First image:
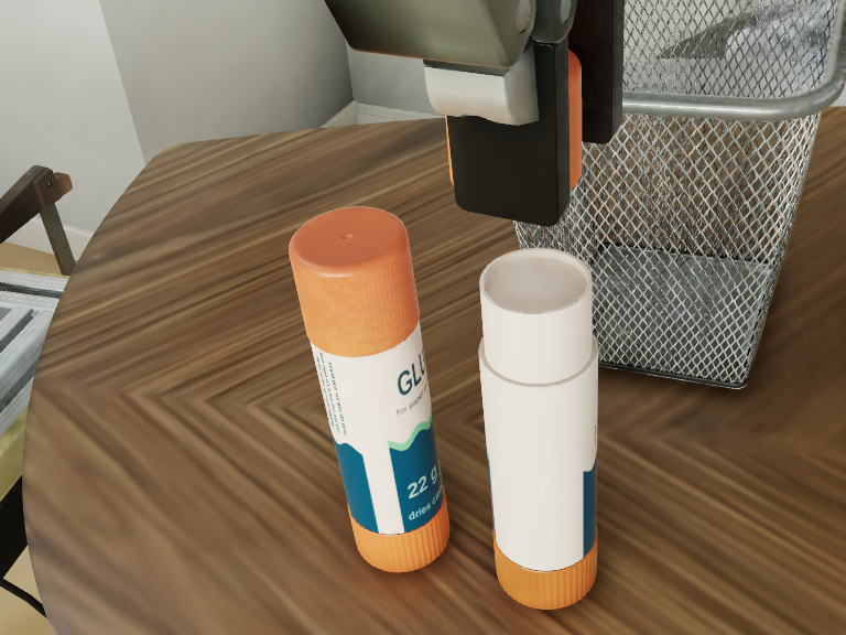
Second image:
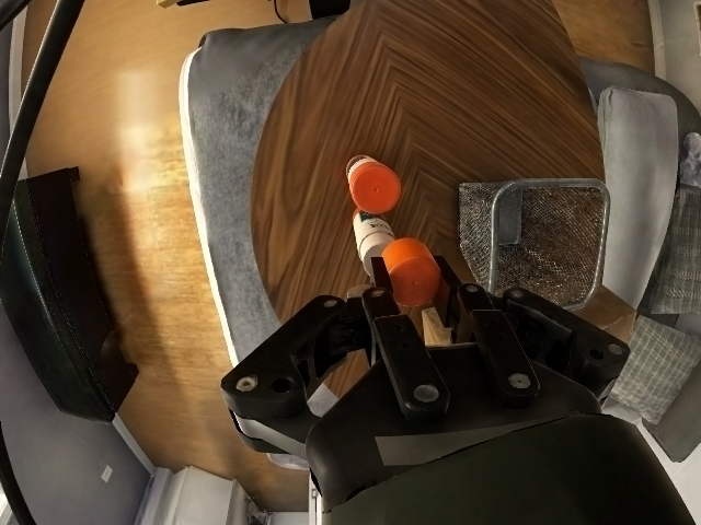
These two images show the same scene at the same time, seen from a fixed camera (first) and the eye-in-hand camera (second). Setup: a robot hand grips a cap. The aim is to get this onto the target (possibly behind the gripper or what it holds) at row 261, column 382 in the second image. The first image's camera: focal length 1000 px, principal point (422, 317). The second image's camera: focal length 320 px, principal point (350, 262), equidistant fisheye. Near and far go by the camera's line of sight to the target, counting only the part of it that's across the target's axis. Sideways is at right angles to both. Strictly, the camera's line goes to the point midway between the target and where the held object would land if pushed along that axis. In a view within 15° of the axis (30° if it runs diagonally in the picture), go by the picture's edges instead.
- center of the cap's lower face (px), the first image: (515, 171)
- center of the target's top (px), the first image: (535, 279)
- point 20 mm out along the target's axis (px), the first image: (531, 199)
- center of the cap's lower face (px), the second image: (405, 262)
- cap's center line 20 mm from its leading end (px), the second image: (412, 278)
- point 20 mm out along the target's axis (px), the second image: (387, 275)
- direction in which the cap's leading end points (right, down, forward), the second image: [-0.02, -0.41, 0.91]
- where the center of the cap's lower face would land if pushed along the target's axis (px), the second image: (398, 249)
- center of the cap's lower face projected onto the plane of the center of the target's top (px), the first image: (519, 249)

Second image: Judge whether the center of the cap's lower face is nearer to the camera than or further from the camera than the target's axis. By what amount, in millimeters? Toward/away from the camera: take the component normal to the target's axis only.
nearer, 3 mm

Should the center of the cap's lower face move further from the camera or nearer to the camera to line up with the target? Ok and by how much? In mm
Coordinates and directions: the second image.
further, 3 mm

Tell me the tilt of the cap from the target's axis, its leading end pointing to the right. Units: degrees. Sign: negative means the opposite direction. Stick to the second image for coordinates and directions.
+2

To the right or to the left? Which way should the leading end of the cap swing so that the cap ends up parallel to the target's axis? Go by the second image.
left

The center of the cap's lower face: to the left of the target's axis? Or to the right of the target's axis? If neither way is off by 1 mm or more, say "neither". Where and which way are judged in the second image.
right

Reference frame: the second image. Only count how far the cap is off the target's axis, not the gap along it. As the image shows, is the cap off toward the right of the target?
Yes

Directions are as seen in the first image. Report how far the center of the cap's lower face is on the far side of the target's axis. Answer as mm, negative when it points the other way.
+12

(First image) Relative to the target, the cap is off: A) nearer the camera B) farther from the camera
B

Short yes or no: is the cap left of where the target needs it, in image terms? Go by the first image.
Yes

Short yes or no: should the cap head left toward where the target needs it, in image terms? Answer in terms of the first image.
No
